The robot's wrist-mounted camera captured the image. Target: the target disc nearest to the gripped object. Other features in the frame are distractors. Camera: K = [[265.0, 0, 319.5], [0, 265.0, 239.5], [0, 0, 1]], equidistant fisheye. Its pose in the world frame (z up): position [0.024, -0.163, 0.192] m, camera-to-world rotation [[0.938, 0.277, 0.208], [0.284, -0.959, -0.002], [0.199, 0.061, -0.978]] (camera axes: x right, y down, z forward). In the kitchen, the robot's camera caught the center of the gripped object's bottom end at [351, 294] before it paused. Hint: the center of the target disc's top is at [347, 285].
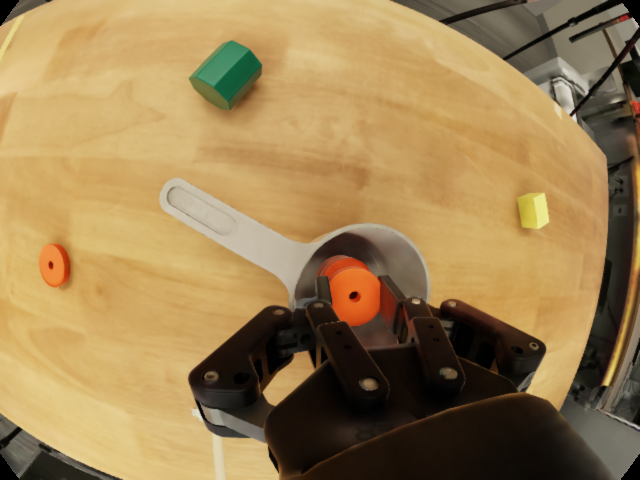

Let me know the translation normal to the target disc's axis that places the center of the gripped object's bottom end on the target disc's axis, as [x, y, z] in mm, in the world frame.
[-1.1, 3.9, 0.0]

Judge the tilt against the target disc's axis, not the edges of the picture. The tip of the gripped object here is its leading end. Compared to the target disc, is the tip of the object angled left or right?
Right.

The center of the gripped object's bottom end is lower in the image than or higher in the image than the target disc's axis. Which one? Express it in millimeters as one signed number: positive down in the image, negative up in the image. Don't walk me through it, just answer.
4

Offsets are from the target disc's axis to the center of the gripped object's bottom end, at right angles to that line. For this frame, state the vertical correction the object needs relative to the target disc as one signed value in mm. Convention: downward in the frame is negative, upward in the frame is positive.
+4 mm

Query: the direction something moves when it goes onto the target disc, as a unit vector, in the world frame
[0.00, 0.00, -1.00]

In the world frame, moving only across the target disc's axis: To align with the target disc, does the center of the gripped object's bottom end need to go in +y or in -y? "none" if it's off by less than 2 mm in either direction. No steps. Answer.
+y

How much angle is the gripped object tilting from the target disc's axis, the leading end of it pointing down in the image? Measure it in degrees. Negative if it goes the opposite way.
3

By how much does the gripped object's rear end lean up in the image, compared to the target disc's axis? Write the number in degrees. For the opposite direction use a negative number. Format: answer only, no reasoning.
3
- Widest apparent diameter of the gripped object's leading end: 57 px
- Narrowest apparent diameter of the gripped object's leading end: 54 px
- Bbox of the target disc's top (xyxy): [320, 258, 373, 311]
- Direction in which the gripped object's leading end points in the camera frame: [-0.05, -0.01, 1.00]
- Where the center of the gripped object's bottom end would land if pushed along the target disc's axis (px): [347, 291]
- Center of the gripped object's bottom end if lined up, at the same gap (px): [351, 288]
